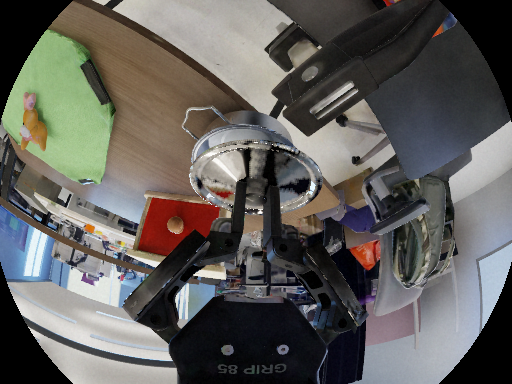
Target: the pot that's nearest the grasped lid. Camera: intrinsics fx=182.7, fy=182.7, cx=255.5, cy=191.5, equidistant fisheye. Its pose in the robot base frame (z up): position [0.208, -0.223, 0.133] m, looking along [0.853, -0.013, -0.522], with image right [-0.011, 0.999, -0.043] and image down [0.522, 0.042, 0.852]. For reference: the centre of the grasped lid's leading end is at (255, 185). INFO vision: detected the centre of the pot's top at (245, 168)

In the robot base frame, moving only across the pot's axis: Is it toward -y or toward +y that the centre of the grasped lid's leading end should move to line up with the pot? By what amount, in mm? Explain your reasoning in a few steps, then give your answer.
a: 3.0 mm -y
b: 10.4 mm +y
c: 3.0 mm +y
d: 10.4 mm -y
Move to the right ≈ -9.5 mm, along [0.06, 1.00, 0.00]
Move further from the camera ≈ 14.4 mm, along [1.00, -0.06, 0.00]
y: -9.5 × 1.0 + 14.4 × -0.06 = -10.4 mm
So: d
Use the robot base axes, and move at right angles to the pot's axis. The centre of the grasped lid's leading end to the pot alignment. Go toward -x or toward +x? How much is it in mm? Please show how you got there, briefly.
Move to the right ≈ -9.5 mm, along [0.06, 1.00, 0.00]
Move further from the camera ≈ 14.4 mm, along [1.00, -0.06, 0.00]
x: -9.5 × 0.06 + 14.4 × 1.0 = 13.8 mm
So: 13.8 mm +x
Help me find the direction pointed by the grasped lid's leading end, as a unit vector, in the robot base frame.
[-0.03, 0.00, -1.00]
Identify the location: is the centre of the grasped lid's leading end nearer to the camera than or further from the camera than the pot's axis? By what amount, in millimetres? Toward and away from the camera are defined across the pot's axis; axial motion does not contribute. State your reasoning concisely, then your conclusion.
Leading end at (255, 185), pot at (245, 168)
Gap along the axis ≈ 26.8 mm
Pushed straight on, it lands at (257, 158)
Its miss has a component of 10.6 px nearer to the camera
Scale that way ≈ 0.74 px/mm
Offset = 10.6 / 0.74 = 14.3 mm
So: 14.3 mm nearer
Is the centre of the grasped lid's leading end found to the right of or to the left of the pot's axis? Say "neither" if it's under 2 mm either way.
right
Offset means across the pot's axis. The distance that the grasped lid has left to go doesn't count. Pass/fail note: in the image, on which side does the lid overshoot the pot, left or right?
Right
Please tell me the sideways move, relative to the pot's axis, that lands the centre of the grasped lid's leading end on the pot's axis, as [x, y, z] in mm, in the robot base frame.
[13.8, -10.4, 0.0]
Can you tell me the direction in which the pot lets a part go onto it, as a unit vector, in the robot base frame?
[0.00, 0.00, -1.00]
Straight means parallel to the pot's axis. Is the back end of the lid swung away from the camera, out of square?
Yes
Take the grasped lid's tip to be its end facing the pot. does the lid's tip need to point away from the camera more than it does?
yes
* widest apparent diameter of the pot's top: 110 px
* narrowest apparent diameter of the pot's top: 71 px
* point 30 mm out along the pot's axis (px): (242, 197)
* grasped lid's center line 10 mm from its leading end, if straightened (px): (255, 197)
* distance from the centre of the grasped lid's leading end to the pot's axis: 17.3 mm
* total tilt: 2 degrees
